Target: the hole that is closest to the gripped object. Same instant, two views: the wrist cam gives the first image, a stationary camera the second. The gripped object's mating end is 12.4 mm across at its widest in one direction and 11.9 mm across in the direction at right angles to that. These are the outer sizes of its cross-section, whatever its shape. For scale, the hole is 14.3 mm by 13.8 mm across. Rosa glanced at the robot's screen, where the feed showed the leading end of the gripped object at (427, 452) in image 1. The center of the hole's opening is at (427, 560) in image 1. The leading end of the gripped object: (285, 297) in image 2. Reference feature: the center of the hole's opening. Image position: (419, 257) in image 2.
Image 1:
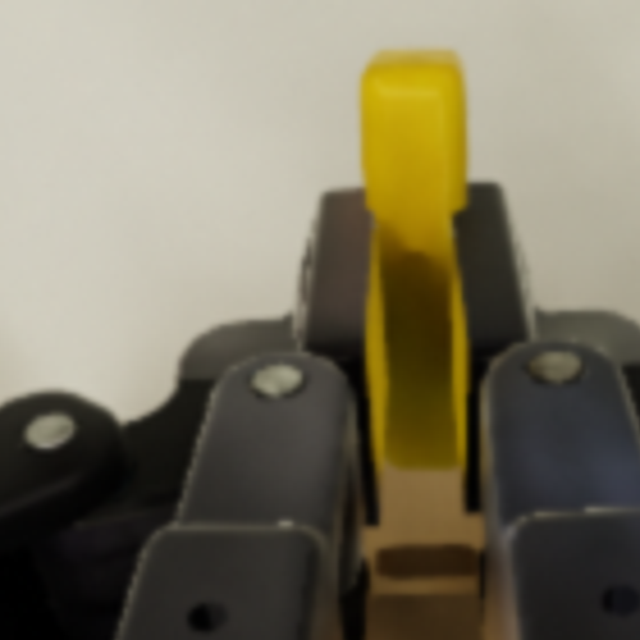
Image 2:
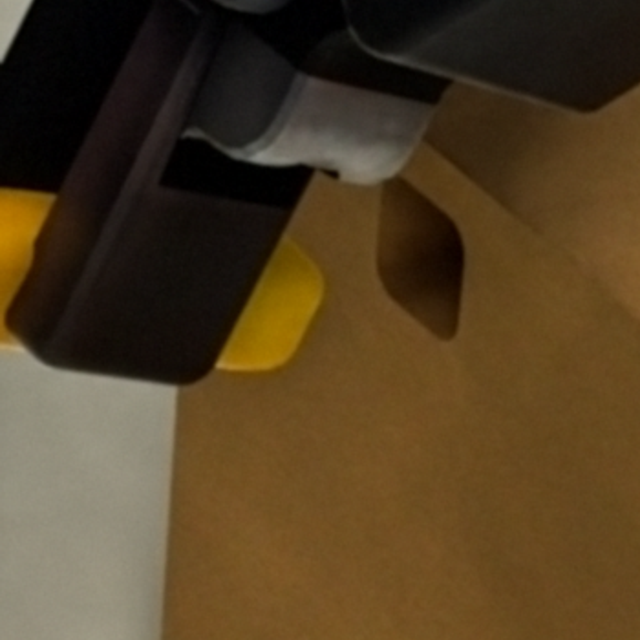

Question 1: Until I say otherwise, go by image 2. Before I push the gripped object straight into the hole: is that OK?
No. Tilt the gripped object's back end 16° toward the bottom of the picture and 15° away from the viewer, pivoting on its leading end. Turn it 6° anticlockwise, as seen from its back end. Then guide it straight in.

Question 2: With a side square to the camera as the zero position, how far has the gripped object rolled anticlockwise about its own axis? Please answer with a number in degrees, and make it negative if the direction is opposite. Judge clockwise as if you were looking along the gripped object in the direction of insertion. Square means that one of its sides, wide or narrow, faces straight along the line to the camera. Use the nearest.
-30

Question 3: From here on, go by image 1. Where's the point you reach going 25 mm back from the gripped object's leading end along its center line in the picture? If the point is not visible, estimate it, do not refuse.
(420, 283)

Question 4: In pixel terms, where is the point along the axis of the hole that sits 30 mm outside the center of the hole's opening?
(424, 342)

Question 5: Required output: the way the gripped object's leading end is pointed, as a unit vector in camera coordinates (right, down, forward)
[0.05, 0.86, 0.51]

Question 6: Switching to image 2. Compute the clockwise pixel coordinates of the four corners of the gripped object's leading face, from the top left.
(280, 217), (340, 282), (291, 377), (231, 312)

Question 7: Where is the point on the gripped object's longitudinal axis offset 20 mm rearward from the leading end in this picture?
(124, 280)

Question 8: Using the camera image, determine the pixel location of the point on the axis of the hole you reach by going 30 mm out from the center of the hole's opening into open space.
(152, 333)

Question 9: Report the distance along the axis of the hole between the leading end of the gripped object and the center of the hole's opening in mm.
15 mm

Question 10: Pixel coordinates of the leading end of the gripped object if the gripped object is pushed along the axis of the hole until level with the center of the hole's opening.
(418, 259)

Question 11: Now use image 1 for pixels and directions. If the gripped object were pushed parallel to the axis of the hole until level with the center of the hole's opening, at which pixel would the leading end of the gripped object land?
(428, 560)
